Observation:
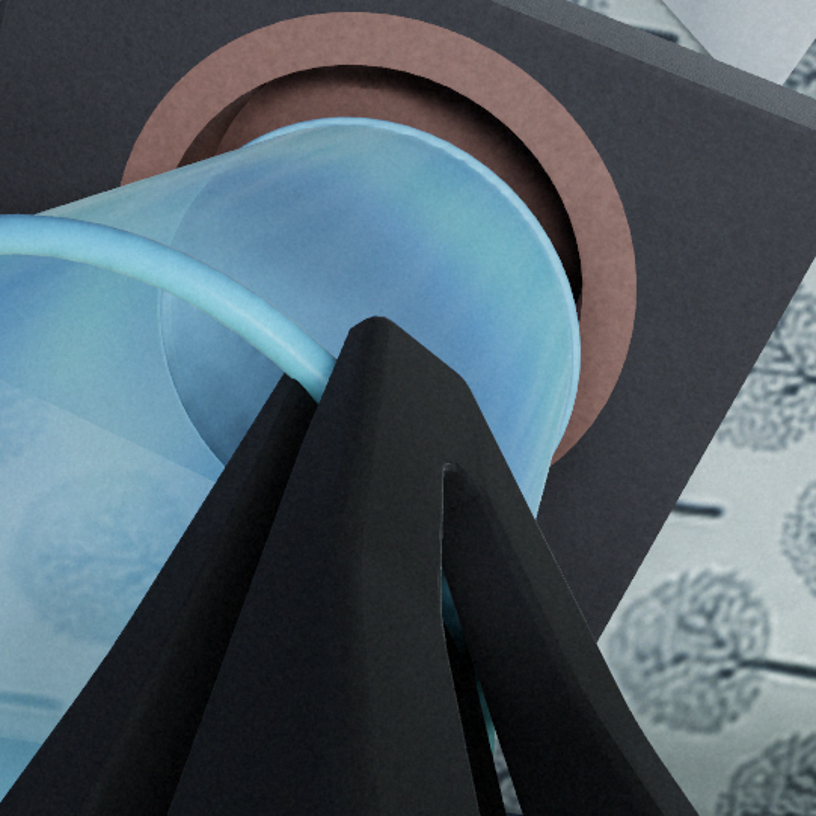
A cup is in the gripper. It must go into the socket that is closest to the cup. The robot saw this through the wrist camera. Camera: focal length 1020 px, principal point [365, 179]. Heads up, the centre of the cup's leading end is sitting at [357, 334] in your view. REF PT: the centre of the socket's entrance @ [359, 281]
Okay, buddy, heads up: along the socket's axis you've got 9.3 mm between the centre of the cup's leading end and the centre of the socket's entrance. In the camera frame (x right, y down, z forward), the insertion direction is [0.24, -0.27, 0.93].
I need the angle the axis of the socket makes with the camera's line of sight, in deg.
26
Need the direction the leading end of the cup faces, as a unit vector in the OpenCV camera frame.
[0.31, -0.19, 0.93]
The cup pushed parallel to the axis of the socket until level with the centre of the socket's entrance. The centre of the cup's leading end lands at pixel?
[368, 315]
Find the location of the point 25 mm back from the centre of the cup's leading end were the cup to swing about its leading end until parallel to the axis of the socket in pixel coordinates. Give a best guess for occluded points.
[321, 395]
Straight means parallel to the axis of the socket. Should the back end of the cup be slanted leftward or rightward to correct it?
It should be slanted rightward.
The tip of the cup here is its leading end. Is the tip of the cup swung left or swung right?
It's swung right.
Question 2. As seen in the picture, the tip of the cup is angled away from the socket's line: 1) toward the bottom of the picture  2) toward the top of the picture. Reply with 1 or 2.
1
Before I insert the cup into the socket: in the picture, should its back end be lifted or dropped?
Dropped
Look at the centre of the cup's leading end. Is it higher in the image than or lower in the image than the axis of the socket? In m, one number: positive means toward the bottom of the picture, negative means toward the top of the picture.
0.0072
